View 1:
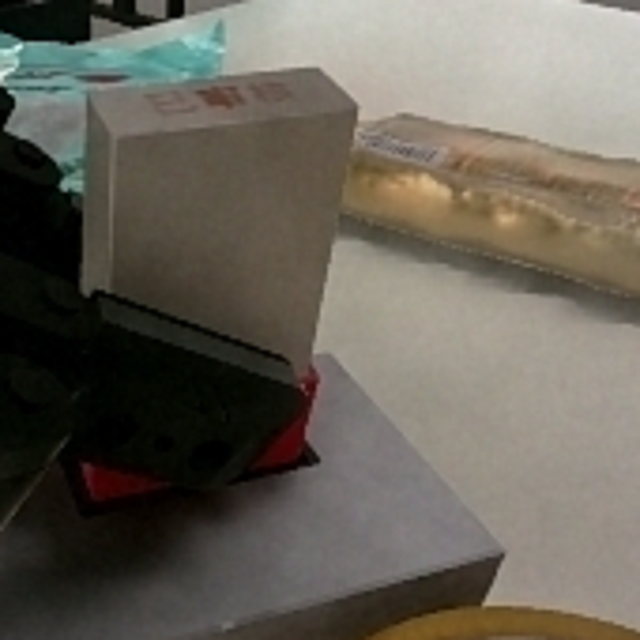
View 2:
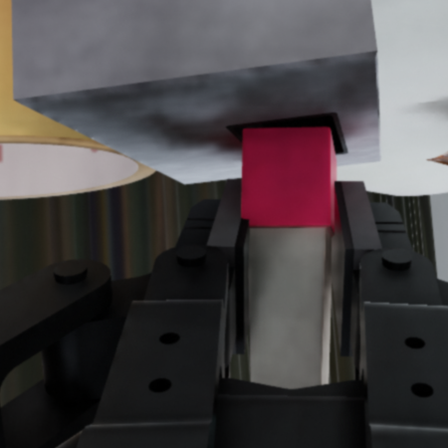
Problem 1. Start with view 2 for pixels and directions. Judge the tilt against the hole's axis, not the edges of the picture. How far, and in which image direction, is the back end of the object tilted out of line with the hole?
6° to the left
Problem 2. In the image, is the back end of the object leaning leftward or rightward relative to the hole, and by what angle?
Leftward, 6°
